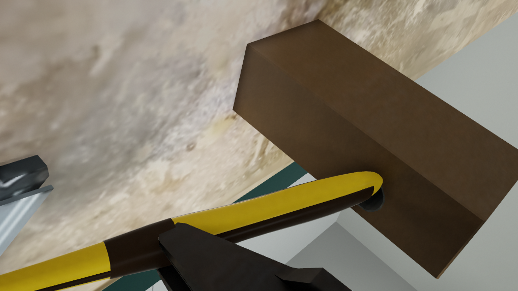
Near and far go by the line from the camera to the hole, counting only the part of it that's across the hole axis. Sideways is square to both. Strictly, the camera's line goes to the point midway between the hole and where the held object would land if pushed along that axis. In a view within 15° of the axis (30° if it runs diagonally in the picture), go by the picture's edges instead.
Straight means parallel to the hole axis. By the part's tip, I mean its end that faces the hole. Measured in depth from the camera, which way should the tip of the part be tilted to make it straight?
Away from the camera
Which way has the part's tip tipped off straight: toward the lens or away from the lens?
Toward the lens, by 5°.
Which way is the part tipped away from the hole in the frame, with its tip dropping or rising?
dropping
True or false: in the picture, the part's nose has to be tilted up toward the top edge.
True
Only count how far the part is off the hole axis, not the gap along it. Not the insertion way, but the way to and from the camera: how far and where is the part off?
9.4 mm too close to the camera
